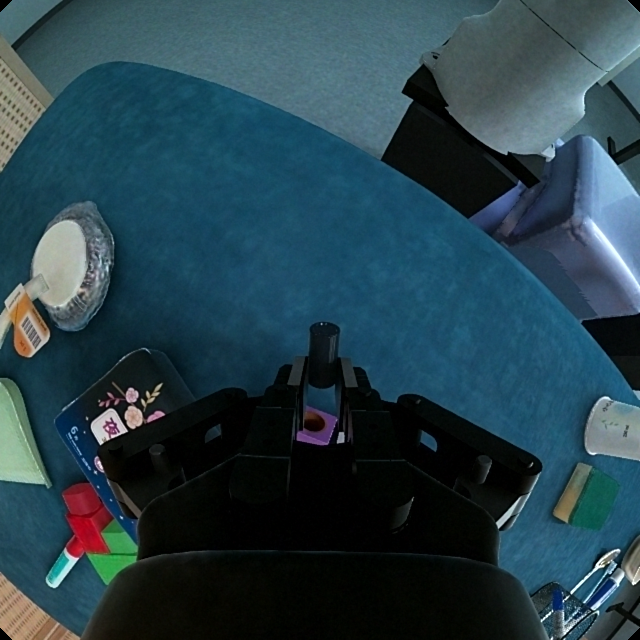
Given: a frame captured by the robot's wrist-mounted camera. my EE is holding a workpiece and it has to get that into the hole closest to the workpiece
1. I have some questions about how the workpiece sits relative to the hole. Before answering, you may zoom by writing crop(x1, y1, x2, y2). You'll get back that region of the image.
crop(230, 330, 400, 500)
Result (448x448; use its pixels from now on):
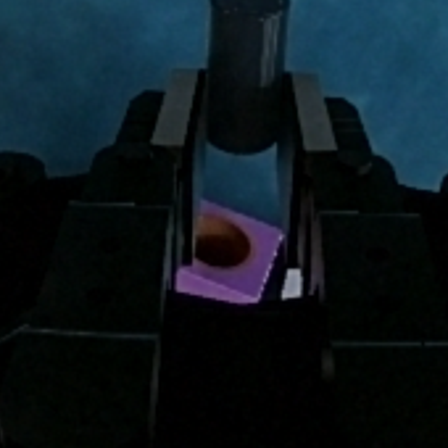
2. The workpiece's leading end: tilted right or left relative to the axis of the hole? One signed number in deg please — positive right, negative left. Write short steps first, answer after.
Leading end at [241, 131]
30 mm back along its center line: [250, 3]
If it were straight, that would be at [281, 5]
The difference has a component of 30.4 px left
At about 5.42 px/mm, that's 30.4 / 5.42 = 5.6 mm
Its tail end leans asin(5.6 / 30) = 11° that way, so its leading end points right
Answer: 11
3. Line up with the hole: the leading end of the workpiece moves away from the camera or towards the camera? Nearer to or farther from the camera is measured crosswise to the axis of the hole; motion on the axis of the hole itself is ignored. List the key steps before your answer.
Leading end at [241, 131], hole at [217, 242]
Gap along the axis ≈ 34.6 mm
Pushed straight in, it lands at [203, 247]
Its miss has a component of 9.0 px towards the camera
Scale that way ≈ 2.98 px/mm
Offset = 9.0 / 2.98 = 3.0 mm
Answer: away
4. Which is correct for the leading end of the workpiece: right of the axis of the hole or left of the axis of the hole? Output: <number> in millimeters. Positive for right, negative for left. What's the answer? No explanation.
-2.6
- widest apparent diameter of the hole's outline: 69 px
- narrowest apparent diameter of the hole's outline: 47 px
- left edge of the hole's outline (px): [184, 231]
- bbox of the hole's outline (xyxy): [183, 217, 250, 267]
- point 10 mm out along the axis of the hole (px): [227, 211]
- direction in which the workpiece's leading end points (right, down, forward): [-0.05, 0.89, 0.45]
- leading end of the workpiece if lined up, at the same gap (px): [255, 127]
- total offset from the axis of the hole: 4.0 mm
